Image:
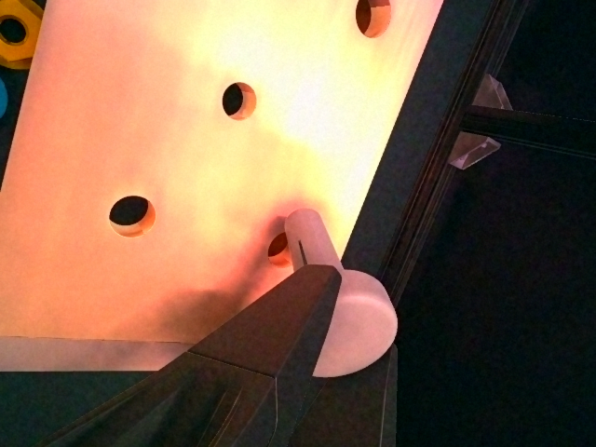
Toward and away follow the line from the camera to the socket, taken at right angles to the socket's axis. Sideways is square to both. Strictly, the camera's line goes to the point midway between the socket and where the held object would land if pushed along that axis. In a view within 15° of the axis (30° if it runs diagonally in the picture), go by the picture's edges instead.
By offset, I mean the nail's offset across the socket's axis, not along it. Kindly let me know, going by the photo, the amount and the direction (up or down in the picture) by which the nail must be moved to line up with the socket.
Down, 12 mm
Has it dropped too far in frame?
No
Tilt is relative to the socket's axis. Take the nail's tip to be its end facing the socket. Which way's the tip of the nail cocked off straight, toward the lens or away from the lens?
Away
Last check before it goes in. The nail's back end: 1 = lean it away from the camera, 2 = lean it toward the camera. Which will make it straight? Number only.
1
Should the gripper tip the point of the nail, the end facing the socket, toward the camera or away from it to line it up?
Toward the camera
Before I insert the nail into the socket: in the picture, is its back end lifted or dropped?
Dropped
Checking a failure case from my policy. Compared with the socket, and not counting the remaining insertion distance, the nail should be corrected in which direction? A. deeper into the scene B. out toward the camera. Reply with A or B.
A
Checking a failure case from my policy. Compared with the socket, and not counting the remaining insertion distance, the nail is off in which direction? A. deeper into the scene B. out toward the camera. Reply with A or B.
B
